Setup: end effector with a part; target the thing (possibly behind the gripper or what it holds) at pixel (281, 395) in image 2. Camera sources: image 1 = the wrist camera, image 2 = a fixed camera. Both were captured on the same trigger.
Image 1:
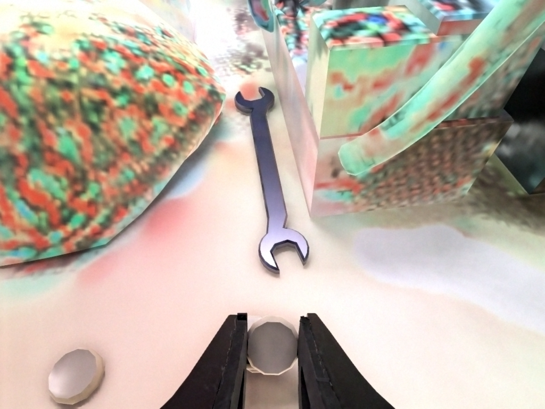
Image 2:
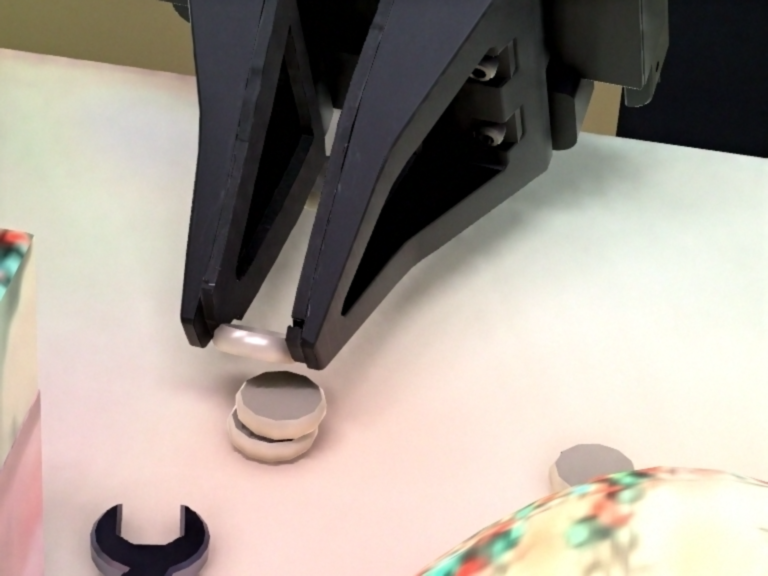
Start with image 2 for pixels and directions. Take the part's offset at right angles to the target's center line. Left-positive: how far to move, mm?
-4.8 mm
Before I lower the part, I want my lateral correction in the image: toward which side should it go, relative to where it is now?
The right.
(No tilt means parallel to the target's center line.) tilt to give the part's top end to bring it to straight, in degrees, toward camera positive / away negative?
+33°
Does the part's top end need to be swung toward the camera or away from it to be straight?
The top end needs to be swung toward the camera.
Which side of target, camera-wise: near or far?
Far.
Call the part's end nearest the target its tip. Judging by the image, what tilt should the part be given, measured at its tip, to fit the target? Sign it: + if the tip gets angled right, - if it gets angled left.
9°
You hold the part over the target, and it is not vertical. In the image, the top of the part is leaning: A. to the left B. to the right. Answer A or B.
B
